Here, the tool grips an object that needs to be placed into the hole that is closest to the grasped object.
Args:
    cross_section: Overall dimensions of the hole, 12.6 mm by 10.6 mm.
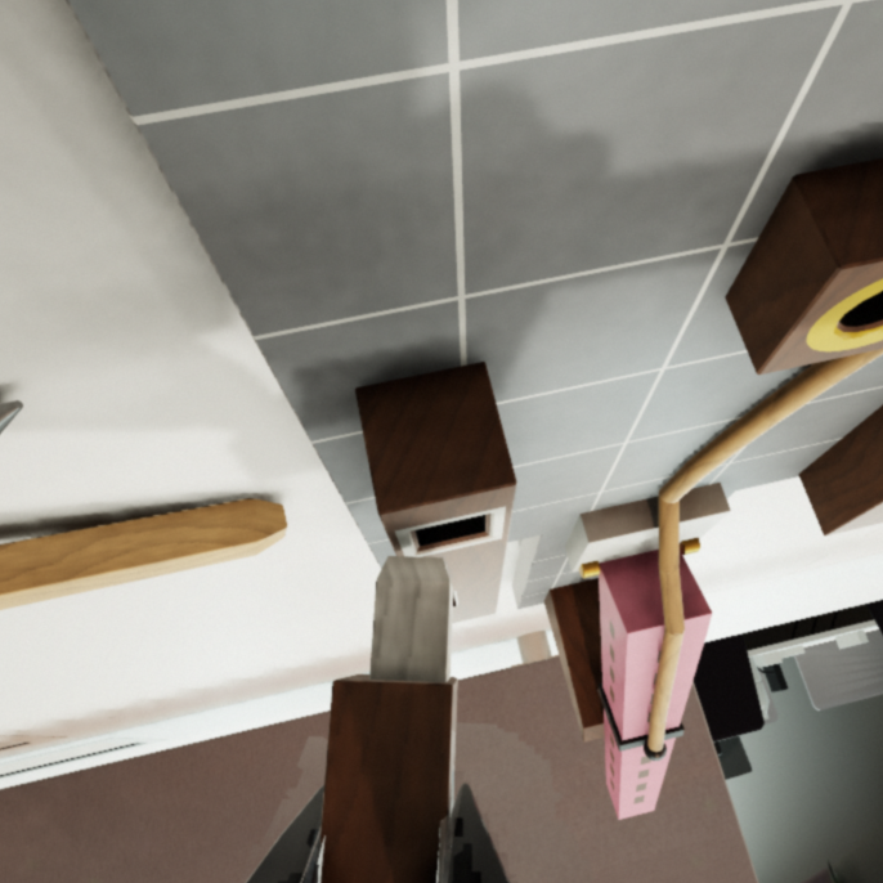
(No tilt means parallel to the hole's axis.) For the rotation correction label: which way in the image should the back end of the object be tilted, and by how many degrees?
Right, 15°

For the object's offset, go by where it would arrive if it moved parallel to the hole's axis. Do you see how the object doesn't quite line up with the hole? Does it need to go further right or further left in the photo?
It needs to go further right.

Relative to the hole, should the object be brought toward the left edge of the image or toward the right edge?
It should be brought toward the right edge.

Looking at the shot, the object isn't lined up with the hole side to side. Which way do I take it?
Right

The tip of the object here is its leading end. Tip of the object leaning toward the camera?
Yes

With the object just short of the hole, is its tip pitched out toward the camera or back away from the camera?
Out toward the camera

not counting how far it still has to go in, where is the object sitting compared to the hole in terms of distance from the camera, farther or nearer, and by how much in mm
nearer, 2.9 mm

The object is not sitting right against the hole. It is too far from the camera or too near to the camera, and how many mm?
Too near to the camera, by 2.9 mm.
